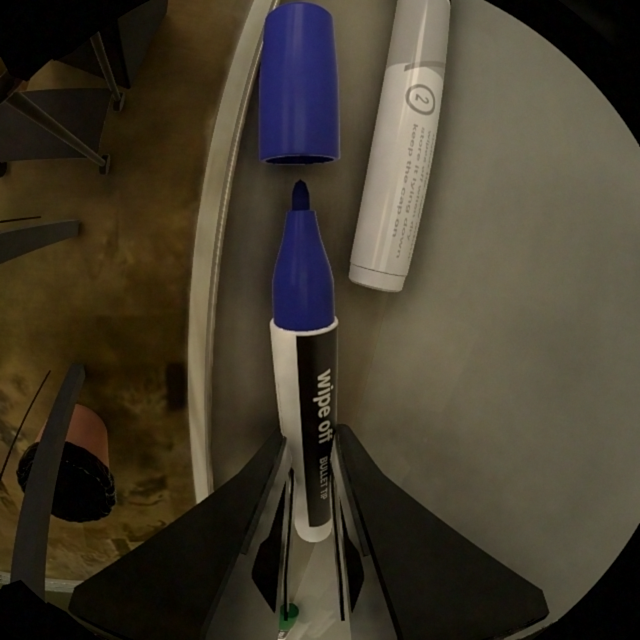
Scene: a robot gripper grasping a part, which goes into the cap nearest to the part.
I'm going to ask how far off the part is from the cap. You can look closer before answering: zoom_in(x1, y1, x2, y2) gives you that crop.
zoom_in(230, 140, 400, 310)
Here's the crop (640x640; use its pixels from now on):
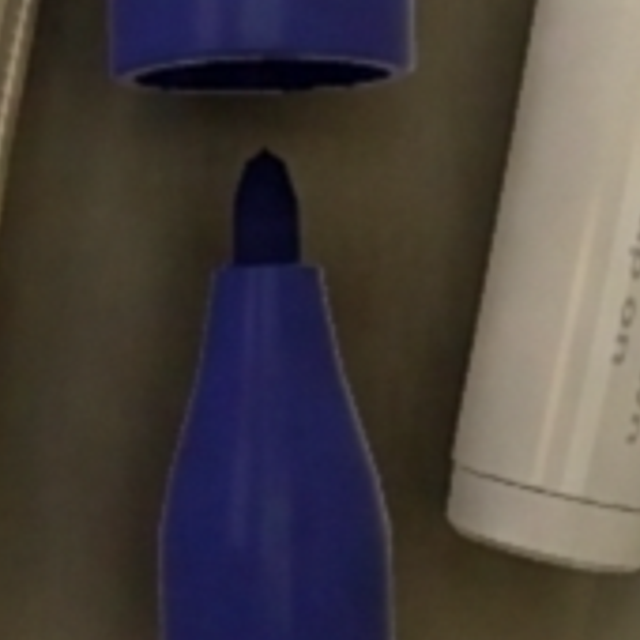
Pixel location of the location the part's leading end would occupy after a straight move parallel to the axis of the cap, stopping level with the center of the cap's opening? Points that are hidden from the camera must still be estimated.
(263, 78)
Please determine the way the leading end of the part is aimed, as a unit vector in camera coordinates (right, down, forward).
[-0.01, -0.93, -0.37]
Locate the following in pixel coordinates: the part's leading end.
(264, 147)
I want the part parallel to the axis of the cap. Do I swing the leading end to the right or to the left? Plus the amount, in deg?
0°
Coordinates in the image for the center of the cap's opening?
(262, 75)
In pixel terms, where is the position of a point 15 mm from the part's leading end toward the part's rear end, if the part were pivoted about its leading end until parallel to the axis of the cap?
(269, 384)
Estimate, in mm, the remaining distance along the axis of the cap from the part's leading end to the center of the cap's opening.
4.4 mm
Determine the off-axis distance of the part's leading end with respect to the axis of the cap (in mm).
1.8
